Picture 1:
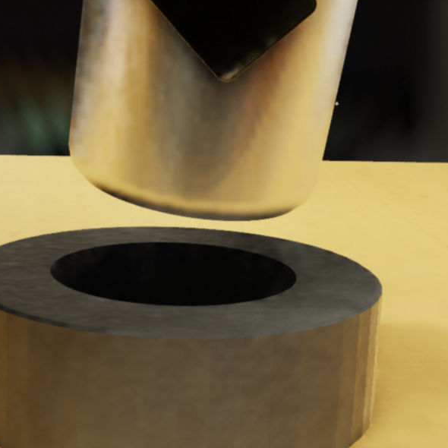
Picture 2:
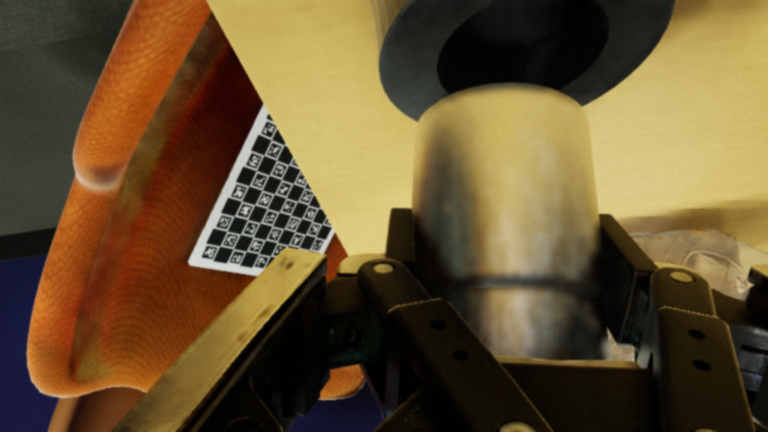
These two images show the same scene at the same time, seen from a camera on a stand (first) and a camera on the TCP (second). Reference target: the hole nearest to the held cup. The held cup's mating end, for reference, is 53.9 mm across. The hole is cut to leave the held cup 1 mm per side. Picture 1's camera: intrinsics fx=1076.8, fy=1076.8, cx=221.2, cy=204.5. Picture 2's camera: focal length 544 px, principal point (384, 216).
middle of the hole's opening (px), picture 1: (174, 270)
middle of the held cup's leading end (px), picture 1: (189, 183)
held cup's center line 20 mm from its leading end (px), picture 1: (204, 93)
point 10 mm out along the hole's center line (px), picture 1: (175, 227)
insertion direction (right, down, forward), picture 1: [-0.04, 0.98, 0.19]
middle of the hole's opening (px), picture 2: (520, 56)
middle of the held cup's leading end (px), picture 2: (498, 120)
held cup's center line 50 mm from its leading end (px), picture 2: (503, 275)
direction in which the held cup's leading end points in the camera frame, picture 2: [0.03, -0.95, 0.30]
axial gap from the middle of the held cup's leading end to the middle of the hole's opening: 22.4 mm
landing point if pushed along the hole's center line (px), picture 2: (485, 64)
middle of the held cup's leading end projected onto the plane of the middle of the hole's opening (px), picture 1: (186, 284)

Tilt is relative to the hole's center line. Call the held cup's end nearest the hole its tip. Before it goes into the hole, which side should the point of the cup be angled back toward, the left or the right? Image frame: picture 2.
It should be angled back toward the left.

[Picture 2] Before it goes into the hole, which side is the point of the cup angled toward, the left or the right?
It's angled toward the right.

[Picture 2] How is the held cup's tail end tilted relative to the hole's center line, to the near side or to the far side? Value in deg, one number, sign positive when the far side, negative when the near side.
+3
